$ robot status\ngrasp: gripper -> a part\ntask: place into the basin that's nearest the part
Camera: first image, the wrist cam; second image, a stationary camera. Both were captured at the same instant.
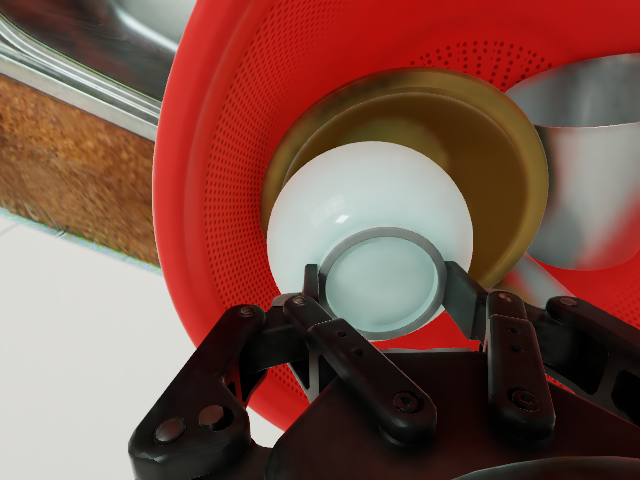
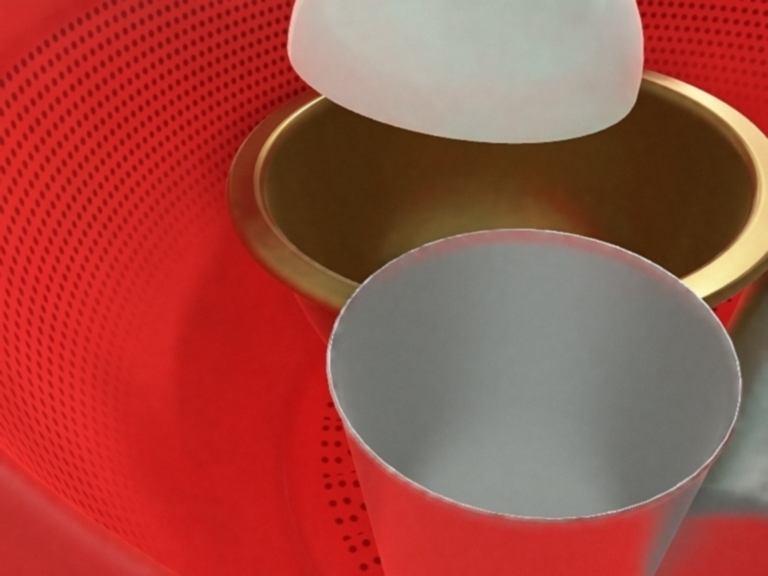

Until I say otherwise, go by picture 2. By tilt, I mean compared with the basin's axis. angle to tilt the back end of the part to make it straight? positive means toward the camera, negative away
+2°
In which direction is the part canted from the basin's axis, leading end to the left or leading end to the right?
left
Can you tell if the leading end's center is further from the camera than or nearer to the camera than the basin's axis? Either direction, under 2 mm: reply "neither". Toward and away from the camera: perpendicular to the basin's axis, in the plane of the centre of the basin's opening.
further
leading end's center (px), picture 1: (365, 242)
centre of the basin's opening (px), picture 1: (397, 224)
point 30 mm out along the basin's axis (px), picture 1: (405, 247)
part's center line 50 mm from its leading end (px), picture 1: (379, 282)
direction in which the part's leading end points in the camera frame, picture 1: [-0.01, -0.40, 0.92]
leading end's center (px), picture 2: (461, 63)
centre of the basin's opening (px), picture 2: (498, 153)
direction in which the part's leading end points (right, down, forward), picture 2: [-0.10, 0.79, 0.61]
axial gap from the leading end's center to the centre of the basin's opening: 25.5 mm
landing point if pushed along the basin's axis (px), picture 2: (460, 127)
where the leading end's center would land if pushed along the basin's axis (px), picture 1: (363, 222)
